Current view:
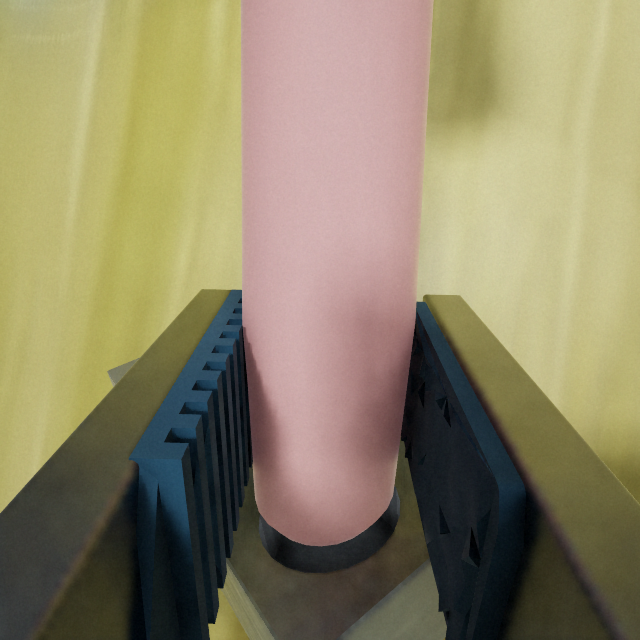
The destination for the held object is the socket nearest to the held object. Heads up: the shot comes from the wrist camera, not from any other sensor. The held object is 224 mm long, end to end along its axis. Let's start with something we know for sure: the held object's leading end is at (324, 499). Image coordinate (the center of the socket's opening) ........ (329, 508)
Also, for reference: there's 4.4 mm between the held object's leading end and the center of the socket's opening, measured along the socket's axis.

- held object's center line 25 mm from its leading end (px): (326, 377)
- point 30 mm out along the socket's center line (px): (307, 369)
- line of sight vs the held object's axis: 42 degrees
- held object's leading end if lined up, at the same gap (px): (326, 491)
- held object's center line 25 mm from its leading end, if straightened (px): (305, 380)
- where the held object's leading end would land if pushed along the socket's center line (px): (327, 517)
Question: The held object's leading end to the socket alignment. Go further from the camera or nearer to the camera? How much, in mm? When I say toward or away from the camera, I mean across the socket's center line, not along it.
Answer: 2 mm further
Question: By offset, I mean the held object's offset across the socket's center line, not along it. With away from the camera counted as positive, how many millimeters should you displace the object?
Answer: 2 mm
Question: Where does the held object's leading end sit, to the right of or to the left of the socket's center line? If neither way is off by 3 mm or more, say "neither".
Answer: neither
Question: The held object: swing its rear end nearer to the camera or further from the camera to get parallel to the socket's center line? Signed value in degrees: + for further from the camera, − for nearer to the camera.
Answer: 0
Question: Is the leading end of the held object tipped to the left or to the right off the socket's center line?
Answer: left
